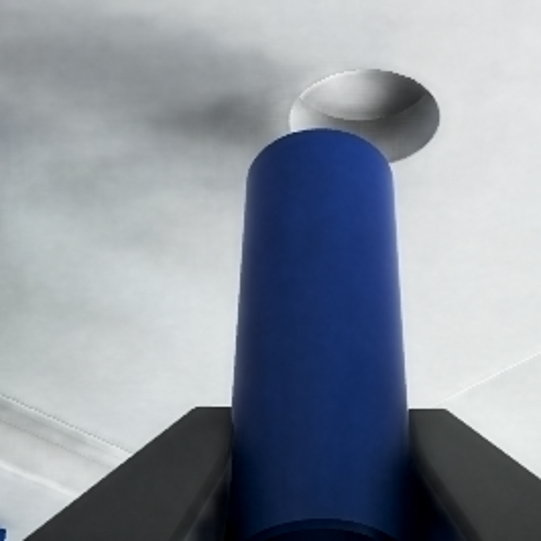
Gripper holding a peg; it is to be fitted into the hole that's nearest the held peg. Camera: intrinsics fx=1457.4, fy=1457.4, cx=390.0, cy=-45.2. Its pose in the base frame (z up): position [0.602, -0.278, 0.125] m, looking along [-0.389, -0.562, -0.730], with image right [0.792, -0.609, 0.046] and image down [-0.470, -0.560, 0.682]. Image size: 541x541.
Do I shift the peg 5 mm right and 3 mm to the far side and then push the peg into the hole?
Not yet. Tilt the peg's back end 11° to the far side, pivoting on its leading end. Then make that move, and push it straight in.
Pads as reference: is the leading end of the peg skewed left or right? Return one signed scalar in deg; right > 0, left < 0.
0
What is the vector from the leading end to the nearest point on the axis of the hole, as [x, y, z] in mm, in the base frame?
[2.4, -5.5, 0.0]
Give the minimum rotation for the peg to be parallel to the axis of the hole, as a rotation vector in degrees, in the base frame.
[9, -6, 0]
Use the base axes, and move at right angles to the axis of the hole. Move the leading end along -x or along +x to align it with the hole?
+x
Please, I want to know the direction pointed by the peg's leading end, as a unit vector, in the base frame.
[-0.11, -0.15, -0.98]
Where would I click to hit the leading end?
[320, 183]
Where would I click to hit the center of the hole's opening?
[364, 120]
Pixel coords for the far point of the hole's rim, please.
[365, 167]
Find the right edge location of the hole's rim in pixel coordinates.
[439, 118]
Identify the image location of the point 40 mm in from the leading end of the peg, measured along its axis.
[319, 492]
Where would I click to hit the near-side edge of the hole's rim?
[364, 70]
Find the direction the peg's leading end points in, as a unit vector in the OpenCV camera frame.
[-0.04, -0.53, 0.84]
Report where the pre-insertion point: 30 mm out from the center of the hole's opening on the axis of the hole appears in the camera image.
[374, 347]
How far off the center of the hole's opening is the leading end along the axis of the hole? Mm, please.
11 mm
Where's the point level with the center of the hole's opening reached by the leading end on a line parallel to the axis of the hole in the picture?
[319, 105]
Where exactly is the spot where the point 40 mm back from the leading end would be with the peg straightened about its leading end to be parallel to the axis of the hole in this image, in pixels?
[325, 539]
